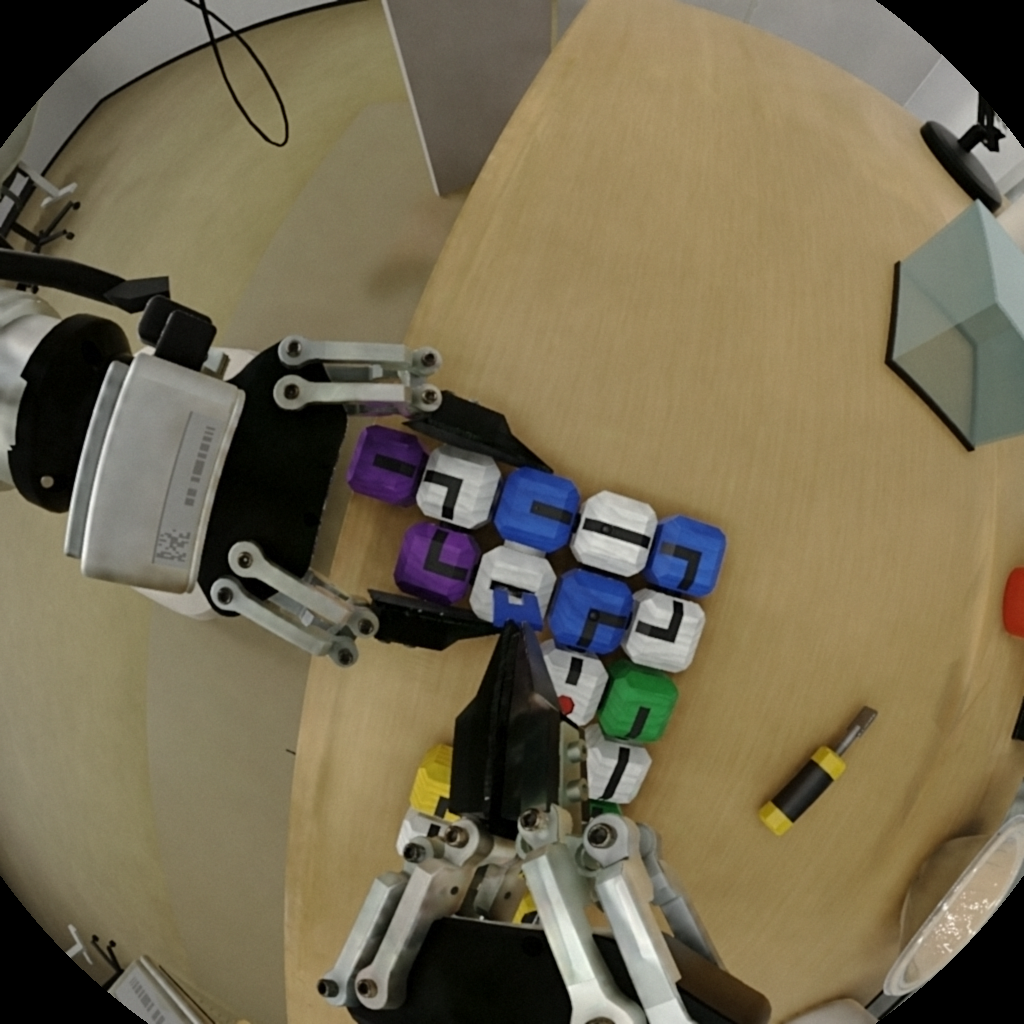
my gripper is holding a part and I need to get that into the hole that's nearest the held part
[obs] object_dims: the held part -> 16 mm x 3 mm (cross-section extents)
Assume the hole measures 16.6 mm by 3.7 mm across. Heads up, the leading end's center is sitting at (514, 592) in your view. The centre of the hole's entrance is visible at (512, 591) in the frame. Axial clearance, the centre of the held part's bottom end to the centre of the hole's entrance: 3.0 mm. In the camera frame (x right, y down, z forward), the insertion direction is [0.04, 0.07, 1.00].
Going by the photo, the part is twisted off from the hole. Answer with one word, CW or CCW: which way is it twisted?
CCW
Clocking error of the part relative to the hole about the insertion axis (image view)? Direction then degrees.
CCW 6 deg
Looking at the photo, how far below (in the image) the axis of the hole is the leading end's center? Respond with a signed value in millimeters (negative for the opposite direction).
0
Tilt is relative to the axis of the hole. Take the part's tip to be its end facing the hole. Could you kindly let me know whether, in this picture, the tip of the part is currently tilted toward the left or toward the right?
The tip is tilted toward the left.
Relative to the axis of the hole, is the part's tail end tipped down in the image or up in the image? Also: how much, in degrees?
down, 22°
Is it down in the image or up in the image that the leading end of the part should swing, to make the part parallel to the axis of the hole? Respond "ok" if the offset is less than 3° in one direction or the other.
down
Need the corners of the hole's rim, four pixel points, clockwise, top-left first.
(491, 579), (535, 592), (532, 602), (488, 589)
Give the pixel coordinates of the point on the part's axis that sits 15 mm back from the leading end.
(517, 613)
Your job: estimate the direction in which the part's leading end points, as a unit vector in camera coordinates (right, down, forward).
[-0.06, -0.31, 0.95]
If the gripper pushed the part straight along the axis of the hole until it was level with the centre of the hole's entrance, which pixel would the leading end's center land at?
(514, 591)
